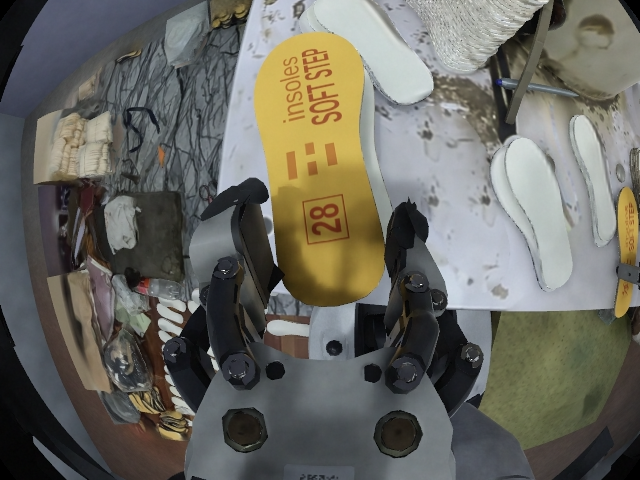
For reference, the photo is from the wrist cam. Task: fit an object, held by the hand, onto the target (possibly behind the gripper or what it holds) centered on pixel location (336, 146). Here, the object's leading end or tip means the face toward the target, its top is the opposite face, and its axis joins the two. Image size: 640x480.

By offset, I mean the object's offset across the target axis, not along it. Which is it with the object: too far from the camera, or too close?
Too close to the camera, 2.6 mm.
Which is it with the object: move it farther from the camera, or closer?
Move it farther from the camera, 2.6 mm.
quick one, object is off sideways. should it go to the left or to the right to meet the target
to the right
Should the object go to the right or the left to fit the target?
It should go to the right.
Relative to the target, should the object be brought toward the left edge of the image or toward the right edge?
It should be brought toward the right edge.
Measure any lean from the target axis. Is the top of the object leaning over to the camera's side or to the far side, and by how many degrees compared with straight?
To the far side, 13 degrees.
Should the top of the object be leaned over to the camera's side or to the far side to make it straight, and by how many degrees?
To the camera's side, 13 degrees.
